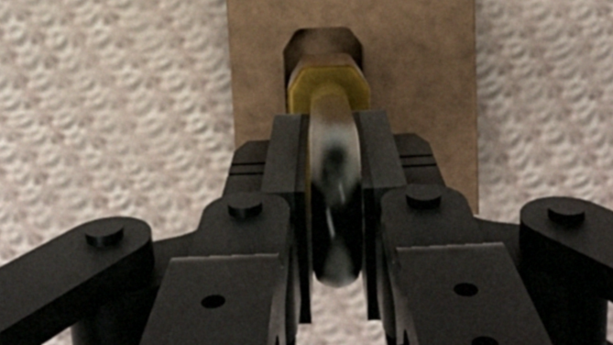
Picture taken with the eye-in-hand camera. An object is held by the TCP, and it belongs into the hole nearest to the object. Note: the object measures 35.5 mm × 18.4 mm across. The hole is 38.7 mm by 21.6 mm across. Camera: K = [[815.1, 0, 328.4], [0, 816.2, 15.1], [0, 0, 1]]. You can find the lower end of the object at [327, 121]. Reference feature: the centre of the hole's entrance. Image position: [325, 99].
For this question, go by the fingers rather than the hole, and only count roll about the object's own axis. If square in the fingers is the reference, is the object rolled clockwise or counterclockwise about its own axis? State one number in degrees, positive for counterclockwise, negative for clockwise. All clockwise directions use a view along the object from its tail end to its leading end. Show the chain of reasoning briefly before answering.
Across its leading end, its midline runs from [292, 121] to [362, 120]
Square in the fingers, that would run from [292, 122] to [362, 119]
So it's rolled about 1° clockwise
So: -1
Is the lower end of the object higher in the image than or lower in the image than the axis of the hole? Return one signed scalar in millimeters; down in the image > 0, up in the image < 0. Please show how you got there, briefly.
Leading end at [327, 121], hole at [325, 99]
Gap along the axis ≈ 5.2 mm
Pushed straight in, it lands at [327, 116]
Its miss has a component of 16.8 px down in the image
Scale that way ≈ 3.67 px/mm
Offset = 16.8 / 3.67 = 4.6 mm
So: 4.6
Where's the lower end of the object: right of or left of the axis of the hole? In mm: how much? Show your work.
Leading end at [327, 121], hole at [325, 99]
Gap along the axis ≈ 5.2 mm
Pushed straight in, it lands at [327, 116]
Its miss has a component of 1.4 px right
Scale that way ≈ 3.75 px/mm
Offset = 1.4 / 3.75 = 0.4 mm
So: 0.4 mm right
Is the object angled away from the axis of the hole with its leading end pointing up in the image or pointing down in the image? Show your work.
Leading end at [327, 121]
50 mm back along its center line: [331, 163]
If it were straight, that would be at [334, 187]
The difference has a component of 23.1 px up in the image
At about 4.84 px/mm, that's 23.1 / 4.84 = 4.8 mm
Its tail end leans asin(4.8 / 50) = 6° that way, so its leading end points down in the image
So: down
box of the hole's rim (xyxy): [282, 26, 367, 169]
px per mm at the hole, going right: 3.8
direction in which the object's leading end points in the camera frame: [-0.02, -0.04, 1.00]
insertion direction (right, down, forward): [-0.03, -0.14, 0.99]
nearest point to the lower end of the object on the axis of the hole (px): [326, 103]
